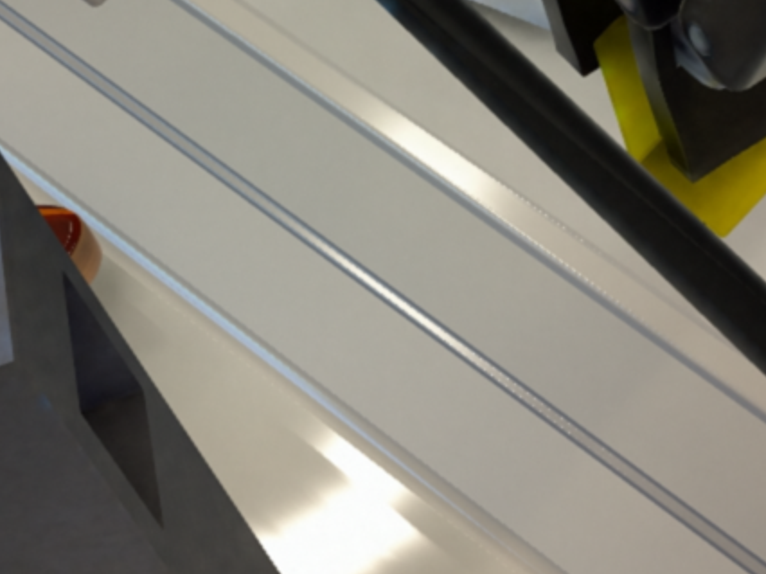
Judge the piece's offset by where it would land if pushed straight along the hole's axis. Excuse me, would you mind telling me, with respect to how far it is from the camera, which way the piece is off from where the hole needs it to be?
Too far from the camera
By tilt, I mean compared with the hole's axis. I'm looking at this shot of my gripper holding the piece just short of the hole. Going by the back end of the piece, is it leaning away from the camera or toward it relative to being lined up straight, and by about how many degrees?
Toward the camera, 13°
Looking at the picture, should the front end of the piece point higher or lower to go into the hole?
higher
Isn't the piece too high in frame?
Yes
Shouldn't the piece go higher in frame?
No
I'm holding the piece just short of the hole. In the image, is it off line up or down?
up
